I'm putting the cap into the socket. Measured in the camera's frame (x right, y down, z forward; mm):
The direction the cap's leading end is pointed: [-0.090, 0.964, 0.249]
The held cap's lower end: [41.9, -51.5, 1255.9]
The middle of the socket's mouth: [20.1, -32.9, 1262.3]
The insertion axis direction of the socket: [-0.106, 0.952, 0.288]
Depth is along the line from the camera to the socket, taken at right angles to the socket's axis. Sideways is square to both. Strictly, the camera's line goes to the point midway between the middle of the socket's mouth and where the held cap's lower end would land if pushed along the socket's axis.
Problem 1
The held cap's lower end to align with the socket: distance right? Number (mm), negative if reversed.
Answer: -19.6
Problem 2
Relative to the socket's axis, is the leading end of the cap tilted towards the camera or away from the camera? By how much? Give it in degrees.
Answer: Towards, 2°
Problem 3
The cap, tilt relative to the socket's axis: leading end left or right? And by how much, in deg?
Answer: Right, 1°
